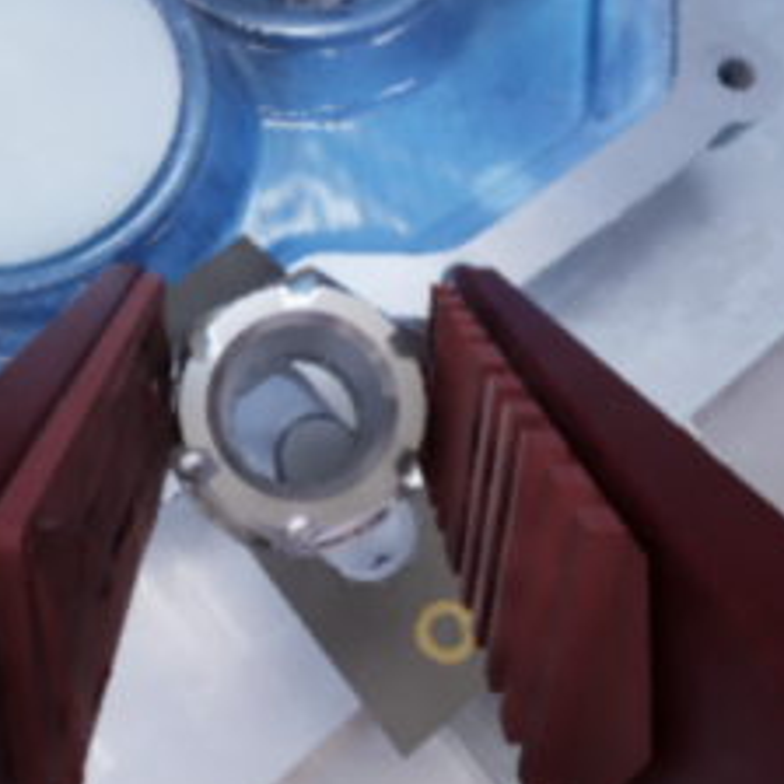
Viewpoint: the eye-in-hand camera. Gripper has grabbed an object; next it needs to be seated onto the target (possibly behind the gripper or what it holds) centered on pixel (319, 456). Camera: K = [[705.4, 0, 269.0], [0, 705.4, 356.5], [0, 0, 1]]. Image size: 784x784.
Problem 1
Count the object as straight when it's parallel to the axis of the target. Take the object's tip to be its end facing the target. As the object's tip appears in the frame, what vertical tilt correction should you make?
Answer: Tip tilted down

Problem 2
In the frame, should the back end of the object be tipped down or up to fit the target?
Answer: up

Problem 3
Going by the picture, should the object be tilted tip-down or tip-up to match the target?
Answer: tip-down

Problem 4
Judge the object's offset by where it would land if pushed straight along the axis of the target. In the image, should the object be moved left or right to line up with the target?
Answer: Right

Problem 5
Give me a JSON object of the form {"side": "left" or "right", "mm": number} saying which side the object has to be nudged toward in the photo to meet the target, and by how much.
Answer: {"side": "right", "mm": 4.5}

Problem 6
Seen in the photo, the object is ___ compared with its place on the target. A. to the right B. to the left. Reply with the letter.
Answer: B

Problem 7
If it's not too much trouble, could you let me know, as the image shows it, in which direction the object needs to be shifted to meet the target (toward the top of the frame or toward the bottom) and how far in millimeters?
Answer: Toward the bottom of the frame, 2.1 mm
